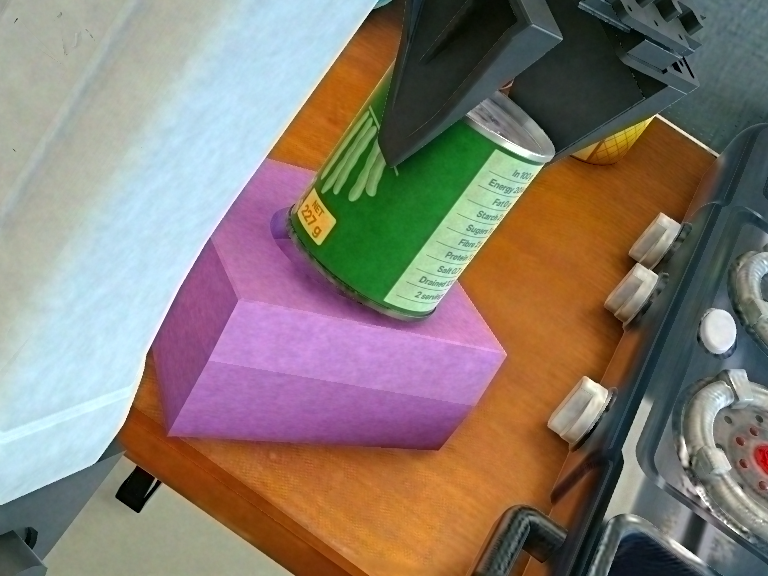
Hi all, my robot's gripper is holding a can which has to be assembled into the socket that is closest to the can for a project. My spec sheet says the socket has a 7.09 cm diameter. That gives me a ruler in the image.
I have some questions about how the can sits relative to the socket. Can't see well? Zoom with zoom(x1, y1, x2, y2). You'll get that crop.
zoom(140, 30, 560, 450)
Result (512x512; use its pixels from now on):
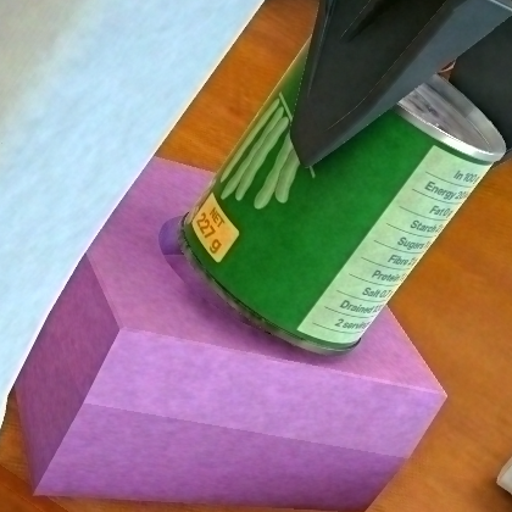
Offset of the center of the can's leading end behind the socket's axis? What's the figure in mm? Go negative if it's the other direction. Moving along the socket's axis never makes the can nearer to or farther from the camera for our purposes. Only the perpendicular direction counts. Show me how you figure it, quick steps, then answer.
Leading end at (268, 284), socket at (257, 277)
Gap along the axis ≈ 5.8 mm
Pushed straight in, it lands at (260, 298)
Its miss has a component of 17.9 px toward the viewer
Scale that way ≈ 1.28 px/mm
Offset = 17.9 / 1.28 = 14.0 mm
Final answer: -14.0
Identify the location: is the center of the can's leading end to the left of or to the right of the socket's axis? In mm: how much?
right, 4.0 mm
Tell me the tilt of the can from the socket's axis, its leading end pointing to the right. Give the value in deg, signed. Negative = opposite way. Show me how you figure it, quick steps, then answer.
Leading end at (268, 284)
50 mm back along its center line: (357, 160)
If it were straight, that would be at (340, 152)
The difference has a component of 19.7 px to the right
At about 3.28 px/mm, that's 19.7 / 3.28 = 6.0 mm
Its back end leans asin(6.0 / 50) = 7° that way, so its leading end points to the left
Final answer: -7
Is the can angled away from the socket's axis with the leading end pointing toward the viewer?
yes
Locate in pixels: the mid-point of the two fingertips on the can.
(363, 167)
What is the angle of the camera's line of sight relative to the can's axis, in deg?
69°
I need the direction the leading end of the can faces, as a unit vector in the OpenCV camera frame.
[-0.56, 0.75, 0.36]
